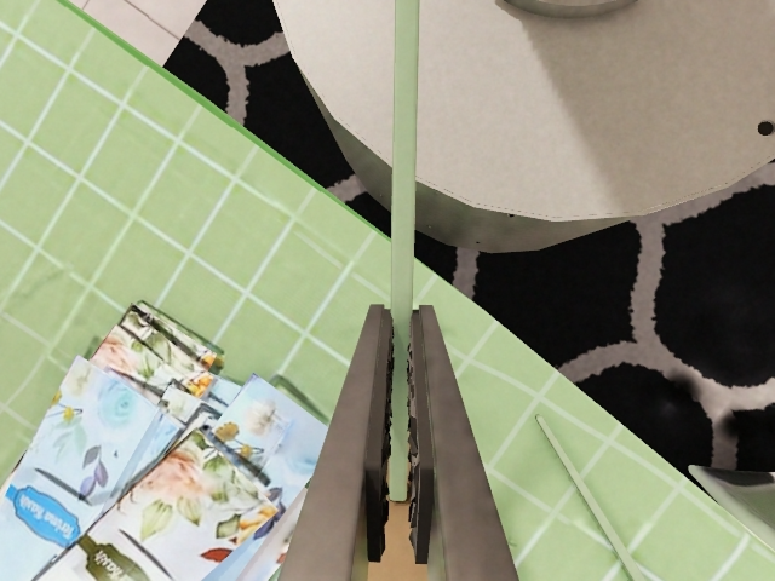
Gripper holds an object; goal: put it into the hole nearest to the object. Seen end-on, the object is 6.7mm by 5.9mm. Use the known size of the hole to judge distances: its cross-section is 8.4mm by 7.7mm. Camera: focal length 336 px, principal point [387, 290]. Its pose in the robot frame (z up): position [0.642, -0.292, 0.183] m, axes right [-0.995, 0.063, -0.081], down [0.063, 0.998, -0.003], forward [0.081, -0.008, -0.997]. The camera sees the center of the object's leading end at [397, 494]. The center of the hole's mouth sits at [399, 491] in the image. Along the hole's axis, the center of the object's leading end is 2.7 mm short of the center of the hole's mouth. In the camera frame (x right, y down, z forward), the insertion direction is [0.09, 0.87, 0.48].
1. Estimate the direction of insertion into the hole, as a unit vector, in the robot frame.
[0.00, 0.87, -0.49]

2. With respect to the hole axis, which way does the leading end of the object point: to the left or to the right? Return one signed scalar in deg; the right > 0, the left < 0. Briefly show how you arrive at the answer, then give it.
Leading end at [397, 494]
50 mm back along its center line: [399, 396]
If it were straight, that would be at [385, 401]
The difference has a component of 15.2 px to the right
At about 3.2 px/mm, that's 15.2 / 3.2 = 4.7 mm
Its back end leans asin(4.7 / 50) = 5° that way, so its leading end points to the left
So: -5

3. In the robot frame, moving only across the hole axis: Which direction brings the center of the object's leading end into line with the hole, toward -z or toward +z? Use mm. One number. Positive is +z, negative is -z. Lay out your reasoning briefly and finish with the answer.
Move to the right ≈ 0.7 mm, along [-0.99, -0.07, -0.13]
Move further from the camera ≈ 2.6 mm, along [0.15, -0.49, -0.86]
z: 0.7 × -0.13 + 2.6 × -0.86 = -2.3 mm
So: -2.3

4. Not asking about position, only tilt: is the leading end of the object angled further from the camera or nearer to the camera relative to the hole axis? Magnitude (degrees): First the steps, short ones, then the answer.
Leading end at [397, 494]
50 mm back along its center line: [399, 396]
If it were straight, that would be at [385, 401]
The difference has a component of 3.3 px further from the camera
At about 2.45 px/mm, that's 3.3 / 2.45 = 1.3 mm
Its back end leans asin(1.3 / 50) = 1° that way, so its leading end points nearer to the camera
So: nearer, 1 degree

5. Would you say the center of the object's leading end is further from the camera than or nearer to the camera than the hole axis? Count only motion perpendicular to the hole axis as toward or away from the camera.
nearer

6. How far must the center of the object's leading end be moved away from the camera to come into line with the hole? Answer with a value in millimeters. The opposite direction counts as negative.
2.6

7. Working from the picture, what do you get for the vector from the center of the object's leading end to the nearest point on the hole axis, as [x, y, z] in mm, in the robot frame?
[-0.3, -1.3, -2.3]
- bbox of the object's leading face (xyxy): [388, 486, 406, 502]
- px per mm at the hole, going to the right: 2.6
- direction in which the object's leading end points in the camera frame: [0.00, 0.89, 0.45]
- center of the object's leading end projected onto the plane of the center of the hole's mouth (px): [398, 498]
